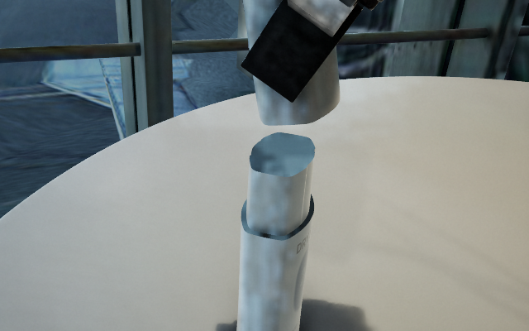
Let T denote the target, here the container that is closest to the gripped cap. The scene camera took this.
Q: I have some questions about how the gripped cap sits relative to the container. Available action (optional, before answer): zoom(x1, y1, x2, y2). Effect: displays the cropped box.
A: zoom(240, 50, 380, 190)
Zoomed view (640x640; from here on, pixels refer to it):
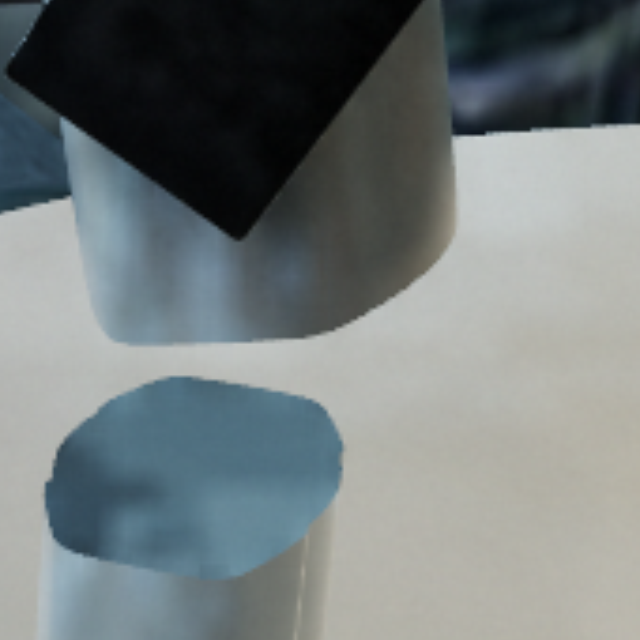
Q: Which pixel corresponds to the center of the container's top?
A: (198, 465)
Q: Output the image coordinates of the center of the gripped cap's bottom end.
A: (276, 249)
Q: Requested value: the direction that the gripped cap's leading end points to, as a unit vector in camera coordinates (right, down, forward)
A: [0.14, 0.91, 0.40]
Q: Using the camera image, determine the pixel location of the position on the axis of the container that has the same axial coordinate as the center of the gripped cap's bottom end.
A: (217, 246)
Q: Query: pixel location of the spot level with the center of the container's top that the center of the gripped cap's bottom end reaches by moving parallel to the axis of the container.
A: (254, 468)
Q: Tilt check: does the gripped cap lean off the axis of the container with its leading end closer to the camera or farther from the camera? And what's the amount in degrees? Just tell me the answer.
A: 4 deg closer
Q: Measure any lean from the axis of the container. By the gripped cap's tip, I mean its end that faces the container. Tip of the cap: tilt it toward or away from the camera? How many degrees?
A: Away, 4°
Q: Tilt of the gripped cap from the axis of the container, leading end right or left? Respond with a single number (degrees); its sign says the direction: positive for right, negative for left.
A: 12
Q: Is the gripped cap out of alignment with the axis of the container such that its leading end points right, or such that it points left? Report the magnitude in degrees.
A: 12 deg right
